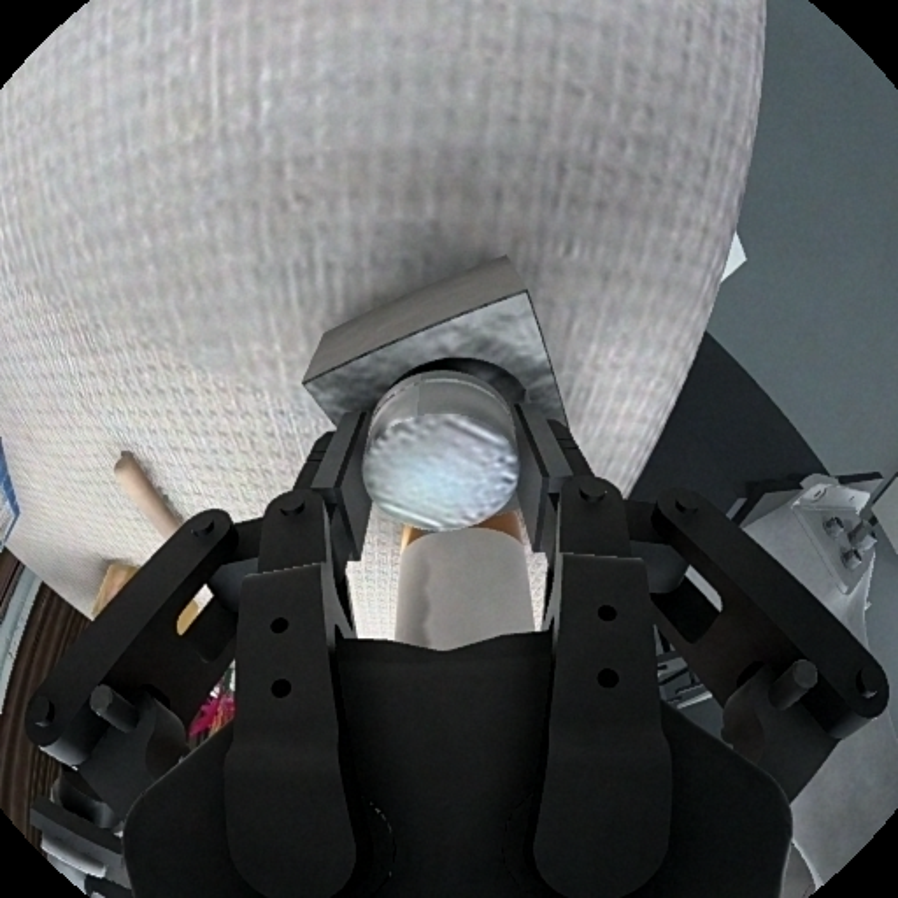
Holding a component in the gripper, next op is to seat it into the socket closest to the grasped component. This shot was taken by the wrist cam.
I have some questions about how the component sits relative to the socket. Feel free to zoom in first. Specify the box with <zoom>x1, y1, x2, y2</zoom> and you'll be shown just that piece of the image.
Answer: <zoom>310, 320, 590, 600</zoom>
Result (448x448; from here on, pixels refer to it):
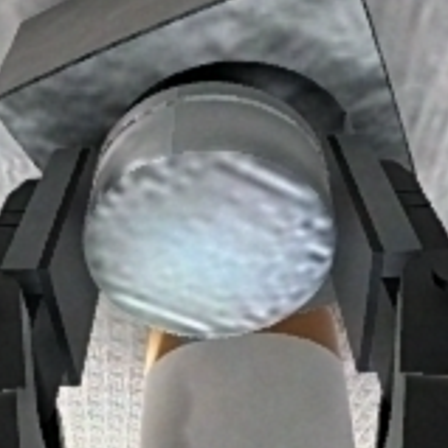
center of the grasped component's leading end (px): (211, 185)
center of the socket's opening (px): (233, 167)
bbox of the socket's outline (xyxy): [108, 60, 356, 251]
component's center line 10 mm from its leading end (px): (212, 220)
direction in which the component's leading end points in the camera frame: [-0.03, -0.61, 0.79]
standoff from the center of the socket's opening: 4.9 mm
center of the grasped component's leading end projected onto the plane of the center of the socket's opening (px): (210, 167)
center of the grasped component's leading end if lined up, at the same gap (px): (235, 185)
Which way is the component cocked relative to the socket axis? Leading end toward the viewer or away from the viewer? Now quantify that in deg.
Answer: away, 7 deg
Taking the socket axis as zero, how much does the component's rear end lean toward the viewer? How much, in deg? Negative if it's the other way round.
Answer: 7
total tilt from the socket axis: 7 deg
